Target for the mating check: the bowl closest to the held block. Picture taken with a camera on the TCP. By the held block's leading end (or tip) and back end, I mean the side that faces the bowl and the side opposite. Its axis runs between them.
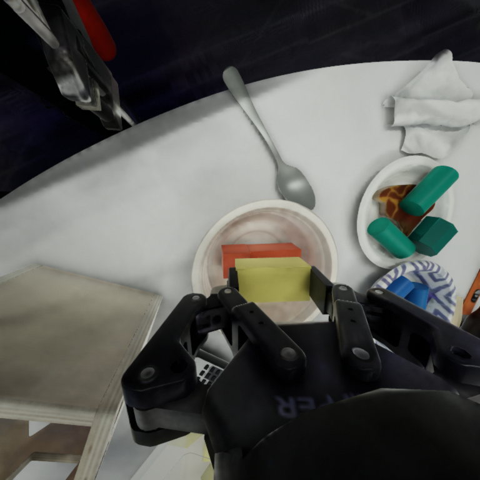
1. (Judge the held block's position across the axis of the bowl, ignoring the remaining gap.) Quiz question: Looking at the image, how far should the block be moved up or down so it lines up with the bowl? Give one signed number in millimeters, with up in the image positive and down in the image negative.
-10.4 mm

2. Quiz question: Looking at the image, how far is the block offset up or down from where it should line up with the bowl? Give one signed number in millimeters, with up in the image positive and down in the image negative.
+10.4 mm

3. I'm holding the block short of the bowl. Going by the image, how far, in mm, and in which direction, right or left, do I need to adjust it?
7.3 mm, right

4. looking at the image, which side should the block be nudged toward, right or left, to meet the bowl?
right

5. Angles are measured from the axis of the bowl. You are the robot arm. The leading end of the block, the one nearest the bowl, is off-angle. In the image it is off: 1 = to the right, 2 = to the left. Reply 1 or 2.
1
